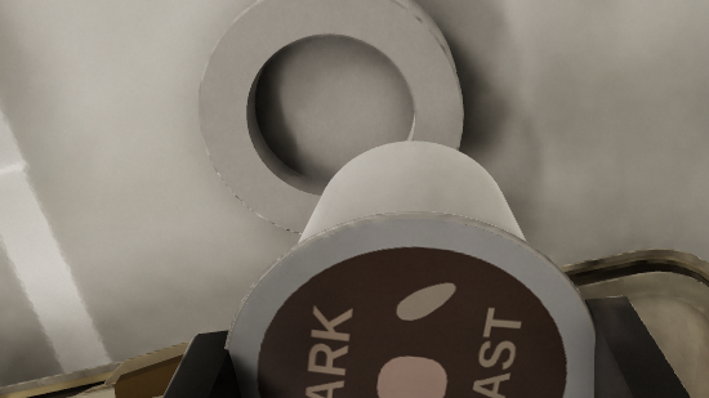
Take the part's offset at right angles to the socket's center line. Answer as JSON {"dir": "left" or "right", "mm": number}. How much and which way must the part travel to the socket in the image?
{"dir": "left", "mm": 20.8}
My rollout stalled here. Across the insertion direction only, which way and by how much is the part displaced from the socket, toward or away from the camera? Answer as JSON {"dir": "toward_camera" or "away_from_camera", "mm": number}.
{"dir": "away_from_camera", "mm": 7.0}
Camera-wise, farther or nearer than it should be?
Farther
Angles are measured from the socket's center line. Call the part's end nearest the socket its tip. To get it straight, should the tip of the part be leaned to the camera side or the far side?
Lean it 5° to the far side.
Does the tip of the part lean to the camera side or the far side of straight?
It leans to the camera side, by 5°.
